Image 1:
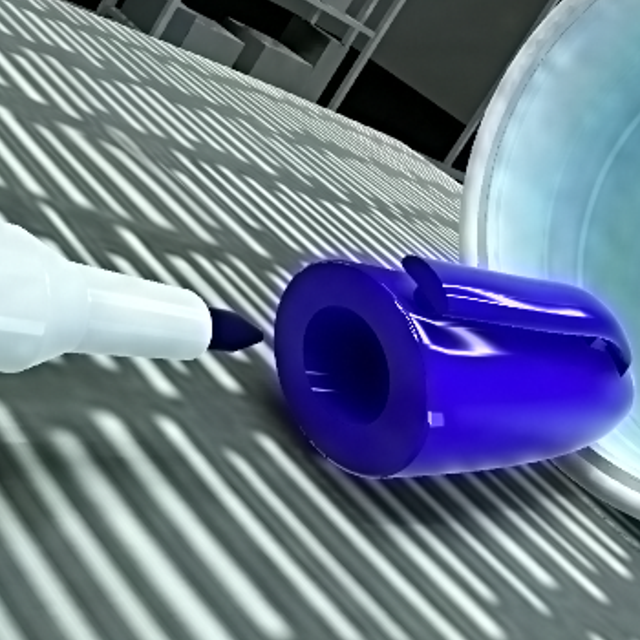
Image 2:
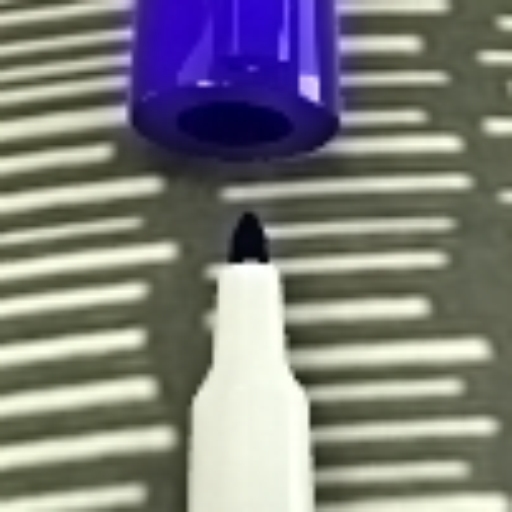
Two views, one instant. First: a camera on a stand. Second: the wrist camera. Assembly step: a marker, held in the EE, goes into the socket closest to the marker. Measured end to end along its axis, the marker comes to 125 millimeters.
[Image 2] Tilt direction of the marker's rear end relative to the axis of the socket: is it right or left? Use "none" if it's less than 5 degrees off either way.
none

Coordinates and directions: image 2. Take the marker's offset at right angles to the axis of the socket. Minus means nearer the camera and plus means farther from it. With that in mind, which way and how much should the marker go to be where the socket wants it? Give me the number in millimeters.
+3.1 mm

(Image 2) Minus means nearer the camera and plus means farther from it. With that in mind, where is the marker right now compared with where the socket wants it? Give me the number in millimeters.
-3.1 mm
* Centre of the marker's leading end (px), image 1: (262, 335)
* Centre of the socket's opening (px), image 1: (345, 365)
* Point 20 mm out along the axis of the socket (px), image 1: (167, 350)
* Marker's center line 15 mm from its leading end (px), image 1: (104, 312)
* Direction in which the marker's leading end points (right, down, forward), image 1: [0.59, 0.14, 0.79]
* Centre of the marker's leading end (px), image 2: (248, 210)
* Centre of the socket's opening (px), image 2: (234, 123)
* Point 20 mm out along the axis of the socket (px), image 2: (232, 280)
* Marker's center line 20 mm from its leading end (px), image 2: (250, 380)
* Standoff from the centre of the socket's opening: 13.2 mm
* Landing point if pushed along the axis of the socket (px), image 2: (249, 107)
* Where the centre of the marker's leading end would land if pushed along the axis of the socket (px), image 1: (372, 347)
